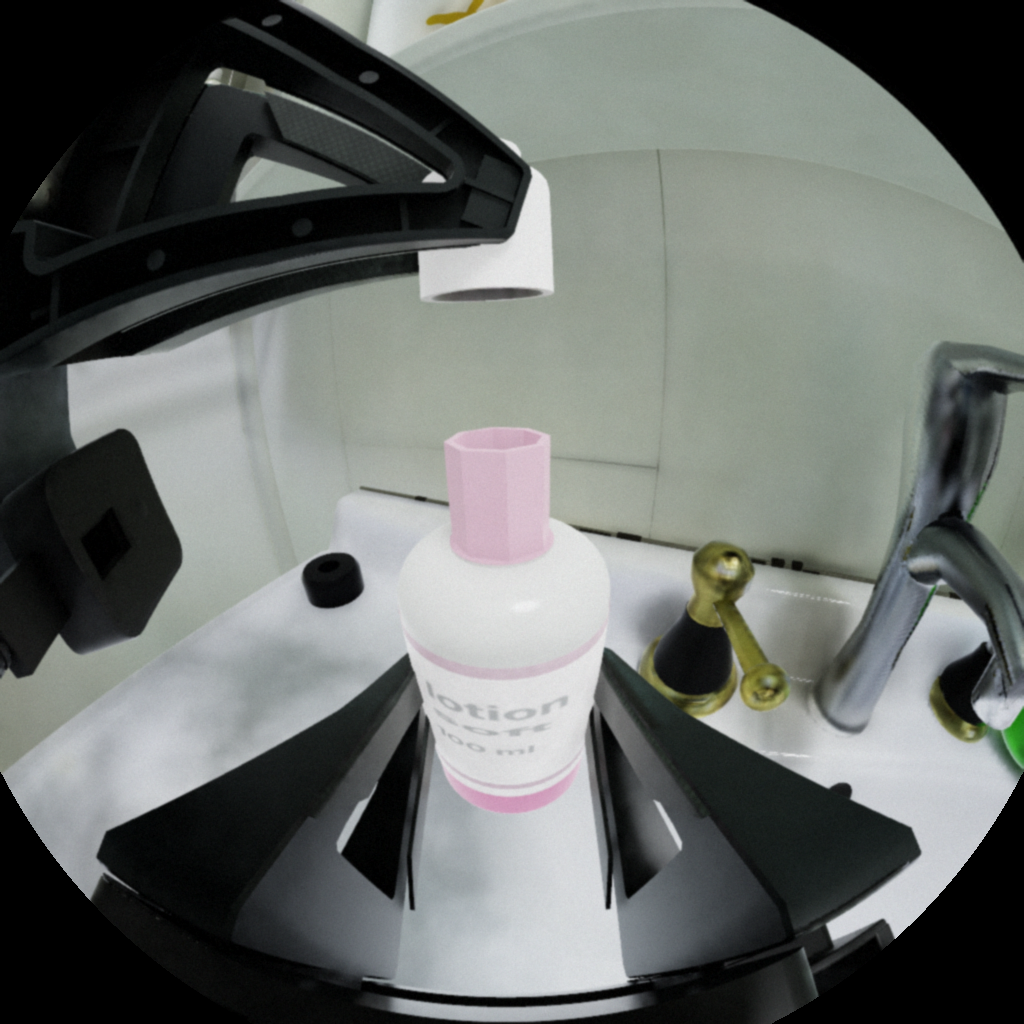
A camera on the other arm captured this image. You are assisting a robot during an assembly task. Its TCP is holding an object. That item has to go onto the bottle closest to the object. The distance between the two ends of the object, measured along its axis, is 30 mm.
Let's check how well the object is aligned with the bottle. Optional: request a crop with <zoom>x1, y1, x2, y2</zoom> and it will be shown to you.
<zoom>310, 190, 600, 480</zoom>
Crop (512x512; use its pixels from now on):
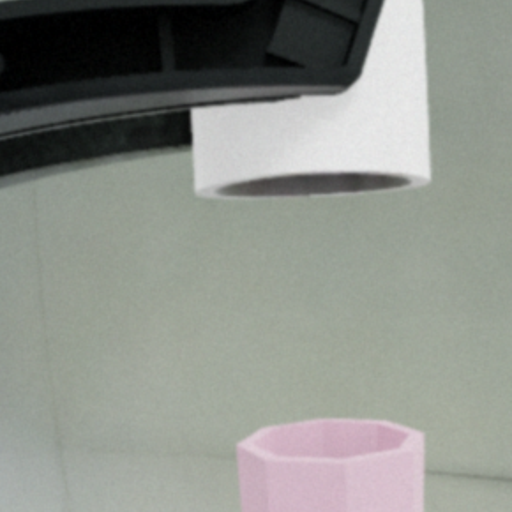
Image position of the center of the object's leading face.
(312, 185)
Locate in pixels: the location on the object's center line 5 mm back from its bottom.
(310, 139)
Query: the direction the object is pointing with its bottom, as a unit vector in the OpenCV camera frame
[0.04, 0.90, 0.43]
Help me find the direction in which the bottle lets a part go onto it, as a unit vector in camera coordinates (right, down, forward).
[0.03, 0.91, 0.41]
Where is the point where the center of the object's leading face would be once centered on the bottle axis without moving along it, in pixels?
(320, 177)
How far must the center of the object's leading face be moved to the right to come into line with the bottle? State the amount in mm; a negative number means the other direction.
0.8
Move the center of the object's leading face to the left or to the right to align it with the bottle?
Right
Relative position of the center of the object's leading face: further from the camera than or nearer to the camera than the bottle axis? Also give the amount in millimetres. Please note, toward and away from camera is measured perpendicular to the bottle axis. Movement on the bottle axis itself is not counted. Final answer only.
6.5 mm further
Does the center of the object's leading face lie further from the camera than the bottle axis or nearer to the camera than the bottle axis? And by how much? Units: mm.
6.5 mm further
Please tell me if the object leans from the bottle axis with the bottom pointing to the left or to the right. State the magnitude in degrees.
0.6° right
